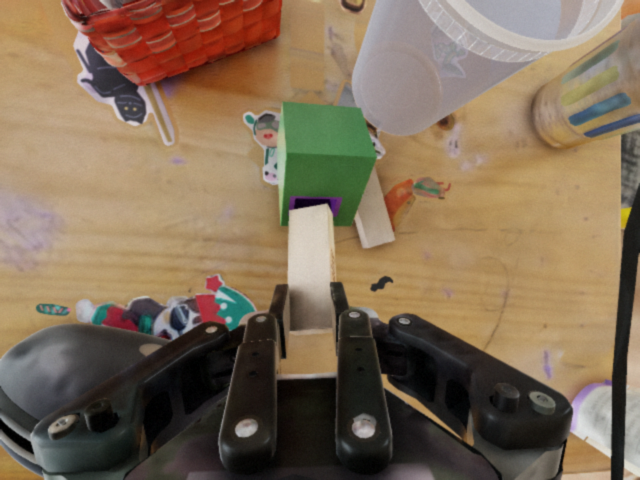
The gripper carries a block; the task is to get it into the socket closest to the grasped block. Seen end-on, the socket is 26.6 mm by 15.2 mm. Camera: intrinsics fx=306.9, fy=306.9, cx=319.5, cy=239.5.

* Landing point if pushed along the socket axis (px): (310, 207)
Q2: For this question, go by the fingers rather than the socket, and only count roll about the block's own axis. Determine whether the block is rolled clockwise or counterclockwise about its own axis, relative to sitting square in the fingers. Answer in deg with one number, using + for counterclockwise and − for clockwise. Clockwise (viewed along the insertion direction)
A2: +17
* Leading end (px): (311, 212)
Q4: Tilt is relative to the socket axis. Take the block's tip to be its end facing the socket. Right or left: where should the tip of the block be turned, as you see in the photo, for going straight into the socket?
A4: left
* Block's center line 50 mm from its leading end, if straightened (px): (320, 281)
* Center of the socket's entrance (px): (314, 206)
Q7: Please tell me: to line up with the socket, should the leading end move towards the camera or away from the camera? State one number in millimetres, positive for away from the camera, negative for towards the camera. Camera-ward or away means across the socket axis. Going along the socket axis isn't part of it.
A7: 0
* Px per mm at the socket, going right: 1.5
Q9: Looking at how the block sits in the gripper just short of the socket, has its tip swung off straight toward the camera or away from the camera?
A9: Its tip has swung 9° toward the camera.
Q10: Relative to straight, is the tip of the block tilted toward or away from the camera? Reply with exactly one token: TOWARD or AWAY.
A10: TOWARD
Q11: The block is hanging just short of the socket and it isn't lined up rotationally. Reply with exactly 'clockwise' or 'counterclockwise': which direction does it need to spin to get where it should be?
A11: clockwise
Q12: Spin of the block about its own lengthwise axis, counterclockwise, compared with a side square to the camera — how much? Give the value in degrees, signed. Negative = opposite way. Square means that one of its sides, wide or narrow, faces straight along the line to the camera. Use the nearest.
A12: +17
